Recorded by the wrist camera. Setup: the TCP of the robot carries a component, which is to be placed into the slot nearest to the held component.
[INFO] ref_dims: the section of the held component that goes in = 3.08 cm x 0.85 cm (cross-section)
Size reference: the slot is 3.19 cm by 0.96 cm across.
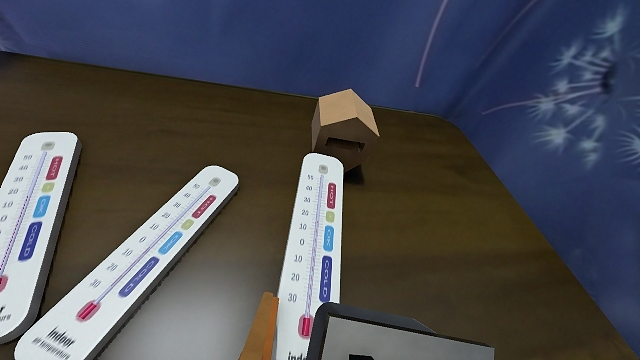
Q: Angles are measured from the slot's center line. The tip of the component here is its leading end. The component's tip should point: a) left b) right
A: a

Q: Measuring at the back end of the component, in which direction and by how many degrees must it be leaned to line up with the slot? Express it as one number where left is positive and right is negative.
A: -7°

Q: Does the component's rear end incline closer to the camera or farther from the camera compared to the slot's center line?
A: closer

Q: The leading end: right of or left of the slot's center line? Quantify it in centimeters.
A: left, 1.9 cm

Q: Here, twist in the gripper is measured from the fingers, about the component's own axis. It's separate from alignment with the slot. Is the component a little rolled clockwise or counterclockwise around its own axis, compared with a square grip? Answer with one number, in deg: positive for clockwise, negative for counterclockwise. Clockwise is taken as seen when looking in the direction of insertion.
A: -1
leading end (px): (323, 158)
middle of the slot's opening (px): (345, 144)
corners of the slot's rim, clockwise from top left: (328, 136), (365, 143), (361, 152), (324, 145)
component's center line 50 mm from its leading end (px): (317, 210)
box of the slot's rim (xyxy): [324, 136, 365, 152]
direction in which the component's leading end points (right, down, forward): [0.08, -0.73, 0.68]
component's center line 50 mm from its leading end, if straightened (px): (327, 212)
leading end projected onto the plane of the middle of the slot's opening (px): (322, 145)
